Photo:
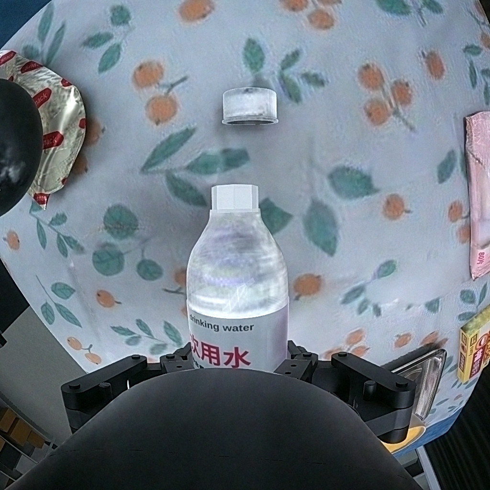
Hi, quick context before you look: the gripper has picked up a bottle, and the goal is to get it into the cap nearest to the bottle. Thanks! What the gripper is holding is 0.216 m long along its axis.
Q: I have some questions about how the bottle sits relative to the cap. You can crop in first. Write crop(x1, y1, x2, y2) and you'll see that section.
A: crop(40, 40, 340, 340)
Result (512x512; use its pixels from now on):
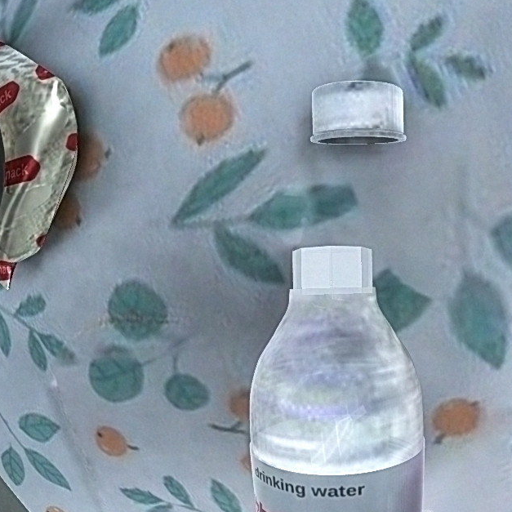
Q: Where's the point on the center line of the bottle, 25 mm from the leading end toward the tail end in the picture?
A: [333, 326]
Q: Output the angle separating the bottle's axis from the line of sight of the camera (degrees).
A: 85
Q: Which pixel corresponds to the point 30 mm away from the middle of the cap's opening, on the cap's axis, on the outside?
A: [360, 227]
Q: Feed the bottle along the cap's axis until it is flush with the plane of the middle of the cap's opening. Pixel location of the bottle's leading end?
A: [328, 138]
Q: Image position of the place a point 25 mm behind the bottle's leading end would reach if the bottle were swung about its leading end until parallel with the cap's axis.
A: [334, 323]
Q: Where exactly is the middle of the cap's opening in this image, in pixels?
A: [358, 140]
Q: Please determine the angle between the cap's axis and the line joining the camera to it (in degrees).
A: 85
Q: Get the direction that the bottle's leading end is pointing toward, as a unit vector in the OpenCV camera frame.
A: [-0.02, -0.99, -0.14]
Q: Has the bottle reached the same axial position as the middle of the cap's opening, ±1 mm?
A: no
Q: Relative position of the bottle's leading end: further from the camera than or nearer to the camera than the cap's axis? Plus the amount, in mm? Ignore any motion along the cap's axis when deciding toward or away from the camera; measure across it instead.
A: Can't tell exactly from this view: probably between 17.0 mm nearer and 2.0 mm nearer. I'd look again from closer, or from another side.
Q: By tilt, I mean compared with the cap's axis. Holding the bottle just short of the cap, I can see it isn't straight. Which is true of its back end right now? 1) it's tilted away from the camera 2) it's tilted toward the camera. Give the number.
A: 2
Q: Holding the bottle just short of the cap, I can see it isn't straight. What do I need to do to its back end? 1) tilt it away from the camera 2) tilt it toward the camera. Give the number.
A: 1
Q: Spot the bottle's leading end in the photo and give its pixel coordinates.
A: [331, 249]
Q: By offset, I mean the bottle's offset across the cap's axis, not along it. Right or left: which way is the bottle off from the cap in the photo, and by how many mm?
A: Left, 9.4 mm
